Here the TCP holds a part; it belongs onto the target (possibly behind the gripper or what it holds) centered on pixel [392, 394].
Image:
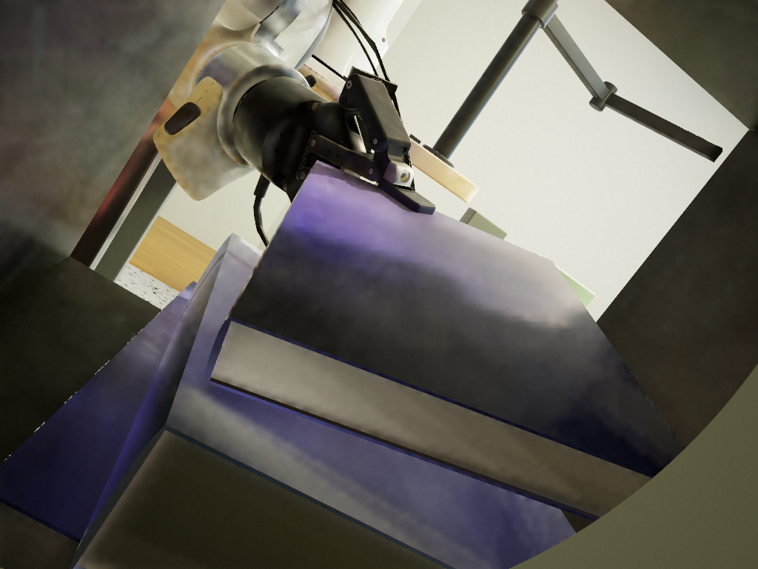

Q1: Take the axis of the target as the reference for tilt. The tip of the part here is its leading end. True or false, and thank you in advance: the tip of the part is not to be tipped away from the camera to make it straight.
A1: True

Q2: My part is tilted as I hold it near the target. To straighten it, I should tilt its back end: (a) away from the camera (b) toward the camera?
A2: a

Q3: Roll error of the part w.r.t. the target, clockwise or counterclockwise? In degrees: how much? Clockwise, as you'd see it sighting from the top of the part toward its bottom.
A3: 6° clockwise

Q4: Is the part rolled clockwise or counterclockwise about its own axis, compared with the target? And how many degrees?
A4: 6° clockwise

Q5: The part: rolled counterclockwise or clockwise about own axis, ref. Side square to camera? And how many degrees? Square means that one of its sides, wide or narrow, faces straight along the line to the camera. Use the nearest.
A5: 14° counterclockwise

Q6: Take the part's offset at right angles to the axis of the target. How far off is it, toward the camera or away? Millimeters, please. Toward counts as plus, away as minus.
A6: -14.6 mm

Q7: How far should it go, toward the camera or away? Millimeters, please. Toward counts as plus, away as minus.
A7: +14.6 mm

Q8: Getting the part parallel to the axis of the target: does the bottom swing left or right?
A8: left

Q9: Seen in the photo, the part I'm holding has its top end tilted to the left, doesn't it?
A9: Yes
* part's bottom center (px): (432, 317)
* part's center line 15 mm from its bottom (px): (445, 291)
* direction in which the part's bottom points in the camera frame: [-0.39, 0.85, 0.35]
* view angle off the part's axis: 69°
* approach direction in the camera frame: [-0.57, 0.80, 0.16]
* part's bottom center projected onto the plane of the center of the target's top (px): (386, 379)
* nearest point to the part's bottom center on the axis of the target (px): (441, 329)
